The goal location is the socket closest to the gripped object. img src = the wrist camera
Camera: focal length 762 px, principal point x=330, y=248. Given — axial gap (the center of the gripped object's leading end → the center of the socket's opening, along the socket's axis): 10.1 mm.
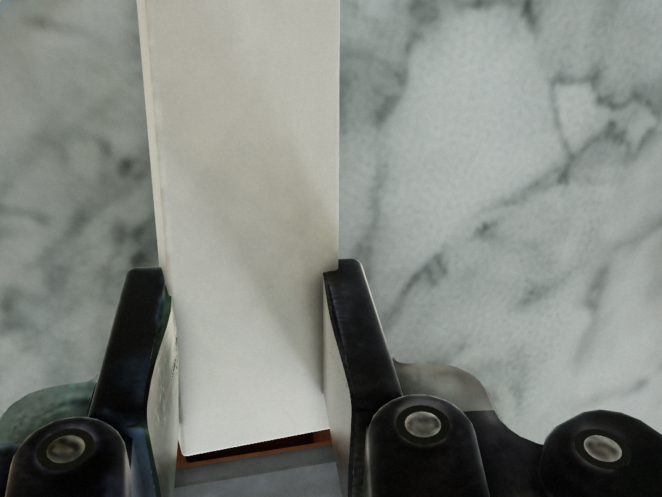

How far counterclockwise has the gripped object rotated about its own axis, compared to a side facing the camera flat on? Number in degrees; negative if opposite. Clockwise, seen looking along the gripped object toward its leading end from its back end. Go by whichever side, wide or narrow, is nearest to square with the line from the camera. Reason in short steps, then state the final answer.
Across its leading end, its midline runs from x=176, y=436 to x=326, y=408
Square to the camera, that would run from x=176, y=427 to x=329, y=417
So it's rolled about 12° counterclockwise
Final answer: 12
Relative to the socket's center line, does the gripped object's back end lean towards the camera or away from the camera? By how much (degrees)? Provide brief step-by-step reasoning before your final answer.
If it were straight, the gripped object would be seen about 57° from end-on
It's seen about 56° from end-on
Its back end leans 57 - 56 = 1° towards the camera, so its leading end points away from the camera
Final answer: 1° towards
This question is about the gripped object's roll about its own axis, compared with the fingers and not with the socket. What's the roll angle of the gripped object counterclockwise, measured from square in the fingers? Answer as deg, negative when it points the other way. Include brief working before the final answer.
Across its leading end, its midline runs from x=176, y=436 to x=326, y=408
Square in the fingers, that would run from x=176, y=426 to x=329, y=417
So it's rolled about 12° counterclockwise
Final answer: 12
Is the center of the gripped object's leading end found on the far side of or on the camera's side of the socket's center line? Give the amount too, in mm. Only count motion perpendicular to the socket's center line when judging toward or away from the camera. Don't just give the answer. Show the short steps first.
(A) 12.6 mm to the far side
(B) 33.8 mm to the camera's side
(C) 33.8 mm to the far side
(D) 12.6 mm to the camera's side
Leading end at x=253, y=422, socket at x=253, y=430
Gap along the axis ≈ 10.1 mm
Pushed straight in, it lands at x=255, y=470
Its miss has a component of 39.9 px towards the camera
Scale that way ≈ 3.17 px/mm
Offset = 39.9 / 3.17 = 12.6 mm
Final answer: D
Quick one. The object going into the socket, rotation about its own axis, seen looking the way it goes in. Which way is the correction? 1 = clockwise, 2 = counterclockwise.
1
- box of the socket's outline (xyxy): [179, 402, 331, 463]
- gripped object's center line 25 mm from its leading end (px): x=248, y=290
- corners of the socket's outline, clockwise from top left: x=179, y=421, x=312, y=402, x=331, y=440, x=186, y=463
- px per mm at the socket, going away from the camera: 2.9
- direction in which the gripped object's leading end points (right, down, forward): [0.00, 0.93, 0.36]
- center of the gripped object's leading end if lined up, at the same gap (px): x=252, y=385
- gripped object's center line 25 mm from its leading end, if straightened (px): x=250, y=289
